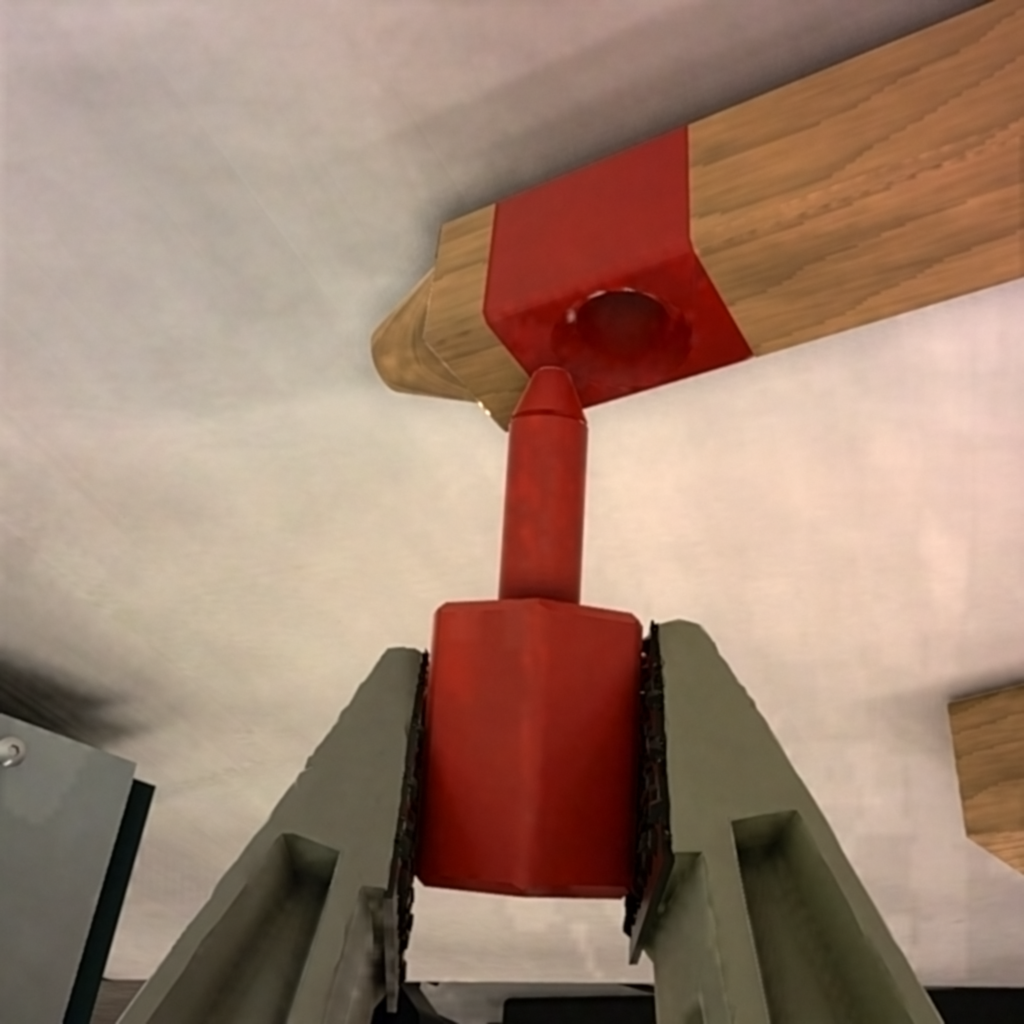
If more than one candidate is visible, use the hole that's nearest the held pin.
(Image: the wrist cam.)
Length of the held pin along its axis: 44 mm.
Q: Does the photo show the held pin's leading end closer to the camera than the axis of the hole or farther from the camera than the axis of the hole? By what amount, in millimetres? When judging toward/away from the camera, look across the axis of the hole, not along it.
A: 0.5 mm farther
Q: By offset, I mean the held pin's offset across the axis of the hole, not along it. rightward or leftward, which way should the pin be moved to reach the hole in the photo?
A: rightward
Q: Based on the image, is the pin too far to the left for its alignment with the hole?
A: Yes
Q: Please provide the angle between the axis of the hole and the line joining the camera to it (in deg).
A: 47
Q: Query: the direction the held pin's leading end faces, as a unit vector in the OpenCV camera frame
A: [0.06, -0.97, 0.25]
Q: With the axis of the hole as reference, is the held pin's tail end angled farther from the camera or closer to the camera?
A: farther
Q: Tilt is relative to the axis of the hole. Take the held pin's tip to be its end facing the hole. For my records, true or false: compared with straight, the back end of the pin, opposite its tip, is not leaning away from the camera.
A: False
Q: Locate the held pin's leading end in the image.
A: (551,371)
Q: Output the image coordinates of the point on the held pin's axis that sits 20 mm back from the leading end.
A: (539,592)
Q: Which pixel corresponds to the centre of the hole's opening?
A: (621,340)
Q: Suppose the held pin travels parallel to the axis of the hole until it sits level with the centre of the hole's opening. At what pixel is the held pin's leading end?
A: (554,341)
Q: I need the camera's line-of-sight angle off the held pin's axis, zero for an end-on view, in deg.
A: 69
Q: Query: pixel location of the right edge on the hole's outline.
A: (686,343)
